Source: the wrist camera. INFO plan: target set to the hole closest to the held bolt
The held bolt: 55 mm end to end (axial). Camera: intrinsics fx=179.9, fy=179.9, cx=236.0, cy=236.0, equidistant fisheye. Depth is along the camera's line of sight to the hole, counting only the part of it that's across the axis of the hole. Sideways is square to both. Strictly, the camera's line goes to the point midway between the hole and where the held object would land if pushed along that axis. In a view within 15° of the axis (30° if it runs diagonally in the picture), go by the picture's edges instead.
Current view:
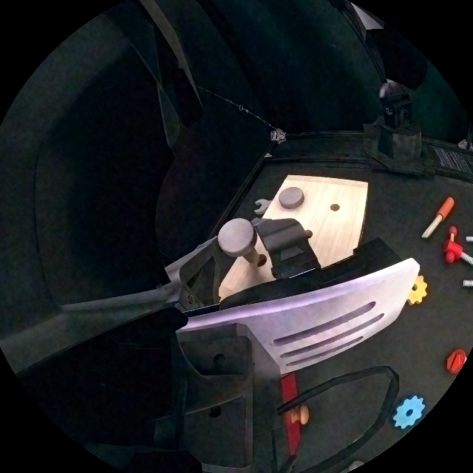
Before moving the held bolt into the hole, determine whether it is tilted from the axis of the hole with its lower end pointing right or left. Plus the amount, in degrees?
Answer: 0°
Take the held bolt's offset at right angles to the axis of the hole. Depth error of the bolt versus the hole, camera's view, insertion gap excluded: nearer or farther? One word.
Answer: farther
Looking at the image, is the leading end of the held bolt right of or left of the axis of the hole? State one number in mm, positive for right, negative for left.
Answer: -4.4
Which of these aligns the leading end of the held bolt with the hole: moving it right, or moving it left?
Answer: right
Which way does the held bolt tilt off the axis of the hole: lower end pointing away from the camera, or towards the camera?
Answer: away
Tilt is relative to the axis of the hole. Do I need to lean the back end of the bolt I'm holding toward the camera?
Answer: No.
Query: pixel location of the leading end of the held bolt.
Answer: (252, 257)
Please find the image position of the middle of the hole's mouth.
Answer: (260, 260)
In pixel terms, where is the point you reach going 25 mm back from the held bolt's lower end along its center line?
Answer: (245, 248)
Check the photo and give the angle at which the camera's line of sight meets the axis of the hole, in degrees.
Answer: 36°
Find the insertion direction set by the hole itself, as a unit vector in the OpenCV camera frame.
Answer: [0.44, 0.57, 0.69]
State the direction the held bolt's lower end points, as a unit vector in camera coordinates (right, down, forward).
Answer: [0.35, 0.46, 0.82]
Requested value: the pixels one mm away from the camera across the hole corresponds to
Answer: 0.7
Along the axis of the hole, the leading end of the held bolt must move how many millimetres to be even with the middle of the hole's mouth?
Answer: 6.7 mm
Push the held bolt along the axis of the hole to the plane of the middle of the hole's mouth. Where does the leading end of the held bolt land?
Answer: (255, 260)
